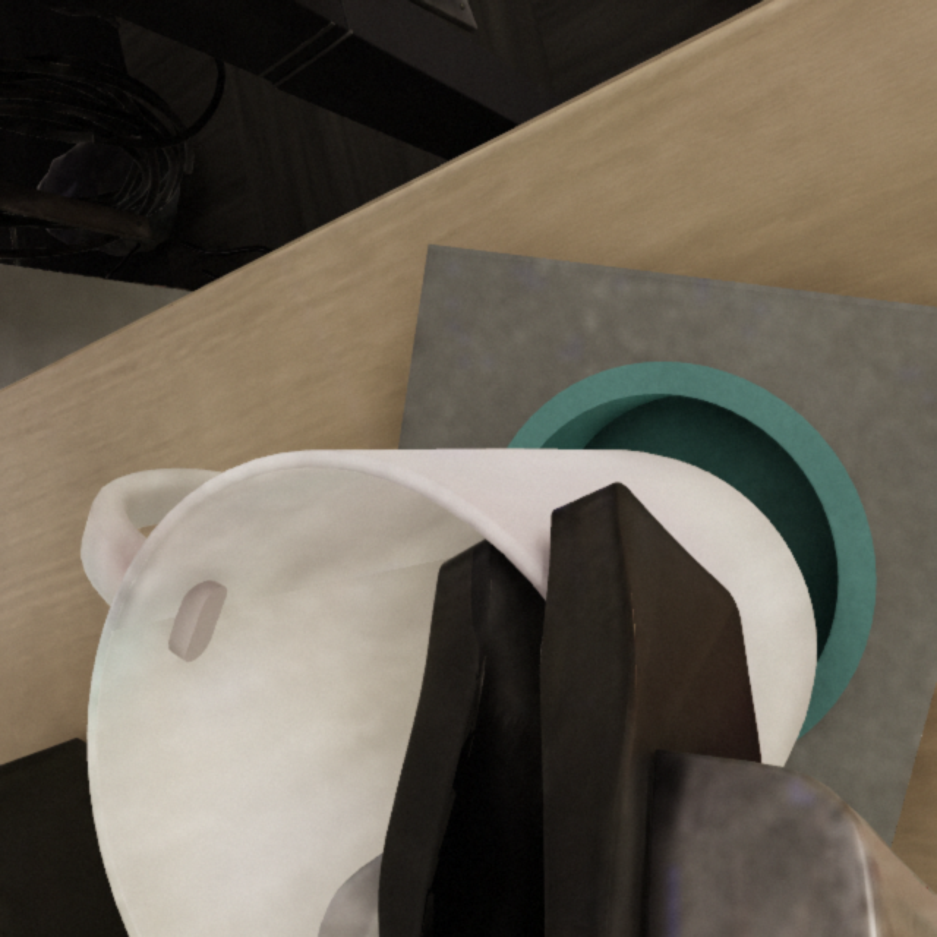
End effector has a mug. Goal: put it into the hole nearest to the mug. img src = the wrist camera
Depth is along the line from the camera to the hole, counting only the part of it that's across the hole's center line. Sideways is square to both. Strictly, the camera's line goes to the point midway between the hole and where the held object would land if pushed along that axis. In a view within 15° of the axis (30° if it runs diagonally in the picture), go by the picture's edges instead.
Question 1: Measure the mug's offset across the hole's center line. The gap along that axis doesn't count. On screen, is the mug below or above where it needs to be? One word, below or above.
below
